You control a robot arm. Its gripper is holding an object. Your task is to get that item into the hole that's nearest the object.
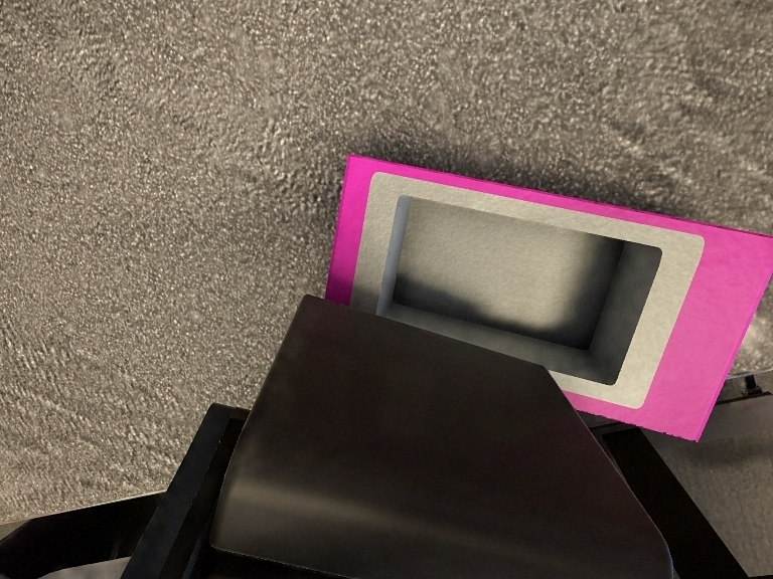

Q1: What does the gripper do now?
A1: Swing the object's back end 13 deg left and 7 deg towards the camera, pivoting on its leading end. Twist it 8 deg counterclockwise, as seen from its back end. Move the object 24.3 mm right and 30.2 mm towards the camera. Then push it straight in.
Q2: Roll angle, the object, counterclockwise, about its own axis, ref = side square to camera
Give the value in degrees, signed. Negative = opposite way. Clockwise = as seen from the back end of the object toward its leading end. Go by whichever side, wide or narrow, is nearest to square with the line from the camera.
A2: -25
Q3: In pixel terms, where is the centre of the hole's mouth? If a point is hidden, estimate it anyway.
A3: (506, 290)
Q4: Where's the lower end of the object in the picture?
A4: (406, 389)
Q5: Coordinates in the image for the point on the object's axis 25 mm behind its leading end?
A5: (412, 452)
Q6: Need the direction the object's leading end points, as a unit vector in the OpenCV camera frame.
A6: [-0.01, -0.35, 0.94]
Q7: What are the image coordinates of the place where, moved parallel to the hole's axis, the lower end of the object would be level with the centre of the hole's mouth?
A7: (411, 374)
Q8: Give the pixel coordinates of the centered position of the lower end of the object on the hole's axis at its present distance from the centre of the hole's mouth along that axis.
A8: (509, 298)
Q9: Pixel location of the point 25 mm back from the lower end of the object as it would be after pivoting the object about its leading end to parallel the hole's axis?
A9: (389, 437)
